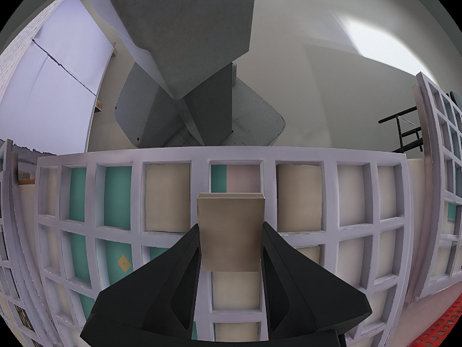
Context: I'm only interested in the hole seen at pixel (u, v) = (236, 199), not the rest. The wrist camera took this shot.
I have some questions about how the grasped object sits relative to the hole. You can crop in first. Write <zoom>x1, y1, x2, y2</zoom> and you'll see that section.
<zoom>120, 120, 330, 330</zoom>
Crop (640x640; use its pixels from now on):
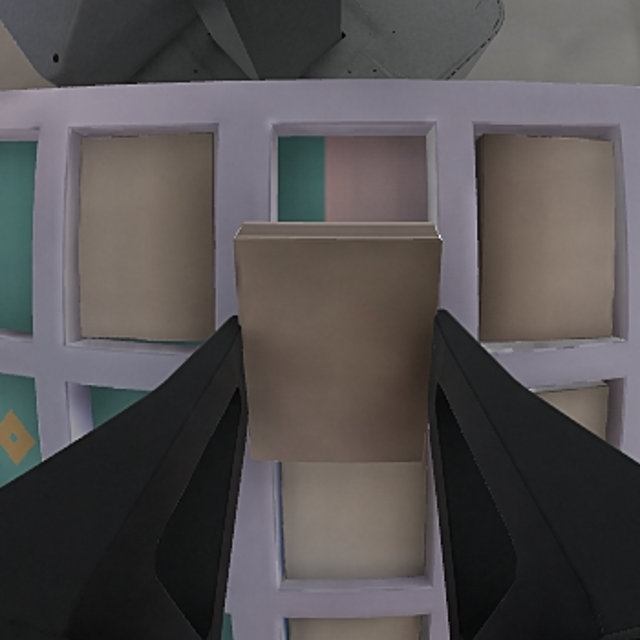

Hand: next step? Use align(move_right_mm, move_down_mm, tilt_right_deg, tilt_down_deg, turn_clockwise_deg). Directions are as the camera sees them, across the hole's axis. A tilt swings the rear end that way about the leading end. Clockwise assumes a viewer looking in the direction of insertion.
align(3.9, -21.2, 1, -21, -1)

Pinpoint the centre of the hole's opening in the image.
[354, 240]

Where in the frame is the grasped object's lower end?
[338, 340]

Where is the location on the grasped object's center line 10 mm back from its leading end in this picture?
[337, 365]

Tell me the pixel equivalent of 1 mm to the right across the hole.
4.2

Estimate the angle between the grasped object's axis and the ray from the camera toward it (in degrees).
30°

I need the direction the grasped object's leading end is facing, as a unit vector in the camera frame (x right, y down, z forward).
[0.01, -0.21, 0.98]

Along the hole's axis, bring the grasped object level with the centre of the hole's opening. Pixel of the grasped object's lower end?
[338, 330]

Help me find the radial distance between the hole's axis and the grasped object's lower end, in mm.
22 mm
